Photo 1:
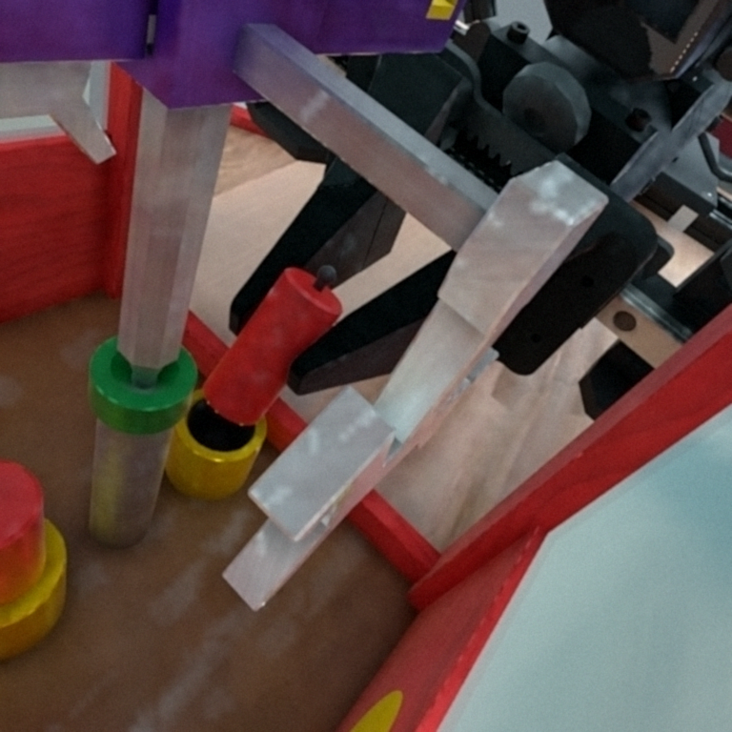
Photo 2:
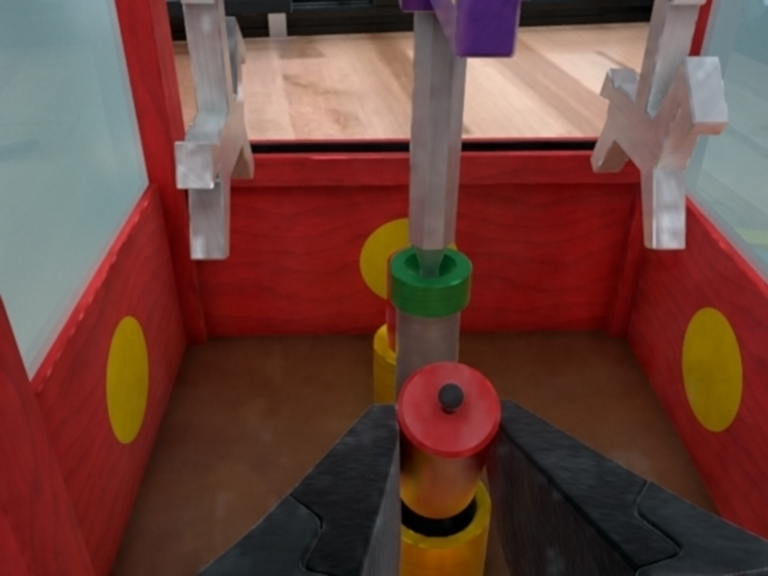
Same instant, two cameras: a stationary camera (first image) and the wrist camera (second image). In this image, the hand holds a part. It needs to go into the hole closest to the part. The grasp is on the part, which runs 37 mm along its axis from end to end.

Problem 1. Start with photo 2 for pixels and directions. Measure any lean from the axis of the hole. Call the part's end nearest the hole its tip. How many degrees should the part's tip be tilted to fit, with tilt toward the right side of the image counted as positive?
2°

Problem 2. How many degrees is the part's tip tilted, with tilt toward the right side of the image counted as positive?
-2°

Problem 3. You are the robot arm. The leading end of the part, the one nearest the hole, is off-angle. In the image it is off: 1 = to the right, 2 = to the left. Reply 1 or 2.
2

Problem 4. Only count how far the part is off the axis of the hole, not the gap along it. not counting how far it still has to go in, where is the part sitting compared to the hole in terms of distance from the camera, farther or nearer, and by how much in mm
nearer, 0.6 mm

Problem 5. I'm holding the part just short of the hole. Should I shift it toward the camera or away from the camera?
I should shift it away from the camera.

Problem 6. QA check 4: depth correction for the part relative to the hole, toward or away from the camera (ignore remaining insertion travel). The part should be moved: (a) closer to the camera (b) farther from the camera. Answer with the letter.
b

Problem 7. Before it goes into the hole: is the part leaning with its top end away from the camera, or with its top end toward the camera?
toward
